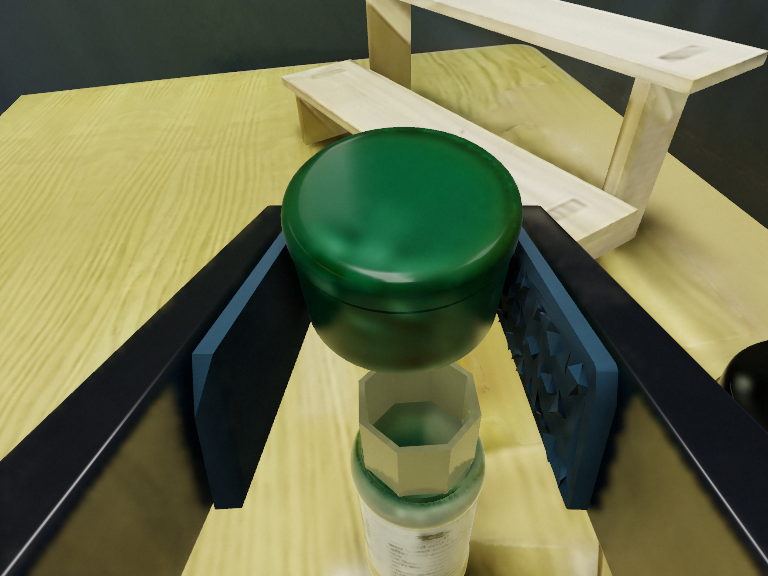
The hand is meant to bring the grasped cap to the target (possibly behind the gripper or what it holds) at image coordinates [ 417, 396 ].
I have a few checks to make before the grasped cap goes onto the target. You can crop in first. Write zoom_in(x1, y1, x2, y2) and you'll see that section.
zoom_in(190, 100, 620, 530)
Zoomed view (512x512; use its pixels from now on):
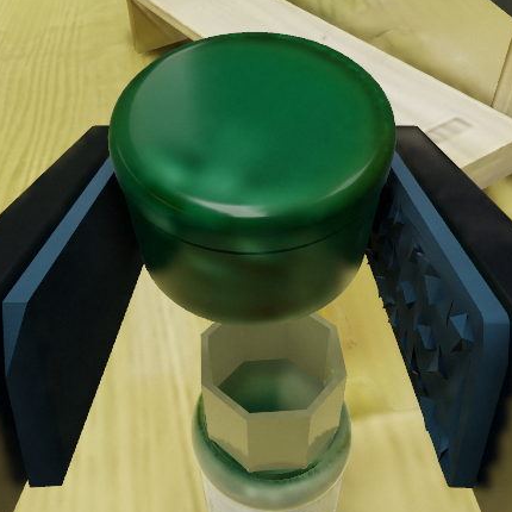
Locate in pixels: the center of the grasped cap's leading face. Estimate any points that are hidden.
[252, 227]
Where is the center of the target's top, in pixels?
[270, 353]
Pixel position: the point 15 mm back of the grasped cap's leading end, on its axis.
[251, 157]
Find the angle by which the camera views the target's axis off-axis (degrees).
35 deg
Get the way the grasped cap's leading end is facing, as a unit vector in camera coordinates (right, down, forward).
[0.04, 0.61, 0.79]
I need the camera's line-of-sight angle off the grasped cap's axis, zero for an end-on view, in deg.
37 deg
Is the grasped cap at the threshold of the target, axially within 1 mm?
no
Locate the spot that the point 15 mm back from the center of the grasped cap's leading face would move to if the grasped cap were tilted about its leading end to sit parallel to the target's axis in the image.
[250, 145]
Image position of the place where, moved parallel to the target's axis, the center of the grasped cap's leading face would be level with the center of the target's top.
[254, 354]
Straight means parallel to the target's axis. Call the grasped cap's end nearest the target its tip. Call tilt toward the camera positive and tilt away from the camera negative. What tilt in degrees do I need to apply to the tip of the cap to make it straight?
+10°
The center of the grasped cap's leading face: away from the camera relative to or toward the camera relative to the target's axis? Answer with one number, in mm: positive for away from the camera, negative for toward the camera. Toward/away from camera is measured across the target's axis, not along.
0
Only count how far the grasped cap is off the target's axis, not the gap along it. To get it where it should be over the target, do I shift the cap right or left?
right
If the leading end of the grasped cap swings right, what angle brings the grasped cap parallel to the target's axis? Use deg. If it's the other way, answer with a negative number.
1
